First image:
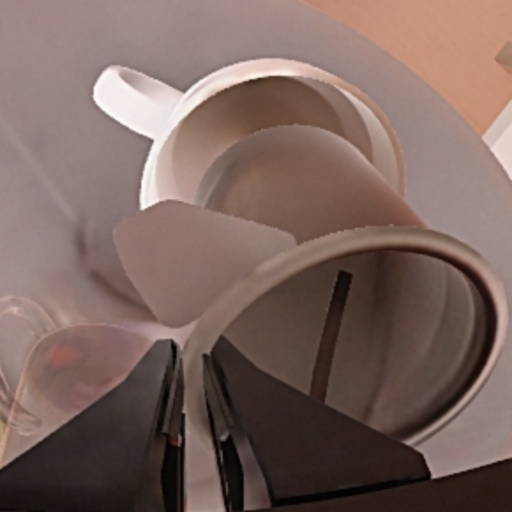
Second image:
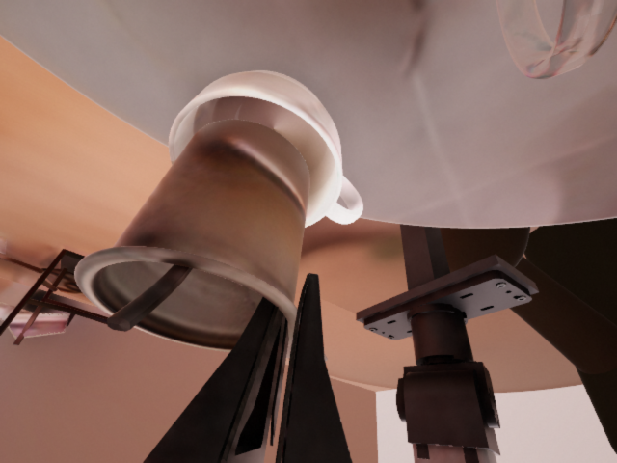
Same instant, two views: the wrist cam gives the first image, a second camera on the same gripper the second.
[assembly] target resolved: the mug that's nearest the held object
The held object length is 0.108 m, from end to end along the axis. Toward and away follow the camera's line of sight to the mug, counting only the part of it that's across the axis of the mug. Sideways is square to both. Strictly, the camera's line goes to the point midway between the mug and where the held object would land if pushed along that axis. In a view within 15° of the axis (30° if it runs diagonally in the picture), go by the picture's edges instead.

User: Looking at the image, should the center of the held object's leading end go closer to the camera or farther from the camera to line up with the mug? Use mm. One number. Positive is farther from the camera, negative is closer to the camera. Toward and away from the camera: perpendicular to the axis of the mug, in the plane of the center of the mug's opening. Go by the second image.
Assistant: 2.2
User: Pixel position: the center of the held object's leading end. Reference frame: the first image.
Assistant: (287, 216)
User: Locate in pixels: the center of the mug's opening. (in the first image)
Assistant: (278, 203)
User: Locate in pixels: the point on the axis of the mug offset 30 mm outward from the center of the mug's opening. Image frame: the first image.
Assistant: (295, 244)
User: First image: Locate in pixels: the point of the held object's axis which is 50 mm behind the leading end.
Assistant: (320, 297)
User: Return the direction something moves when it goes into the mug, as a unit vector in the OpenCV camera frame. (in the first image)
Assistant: [-0.08, -0.38, 0.92]
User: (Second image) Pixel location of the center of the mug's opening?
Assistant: (256, 178)
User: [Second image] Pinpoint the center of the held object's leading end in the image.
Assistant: (249, 177)
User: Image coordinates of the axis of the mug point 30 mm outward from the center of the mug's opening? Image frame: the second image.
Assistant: (243, 215)
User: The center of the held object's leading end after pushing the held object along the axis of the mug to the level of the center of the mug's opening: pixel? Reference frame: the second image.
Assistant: (250, 173)
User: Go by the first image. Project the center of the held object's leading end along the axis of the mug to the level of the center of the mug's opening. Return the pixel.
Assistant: (285, 211)
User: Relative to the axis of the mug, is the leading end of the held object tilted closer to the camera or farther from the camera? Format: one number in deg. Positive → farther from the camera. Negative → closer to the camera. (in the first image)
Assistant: -0.7
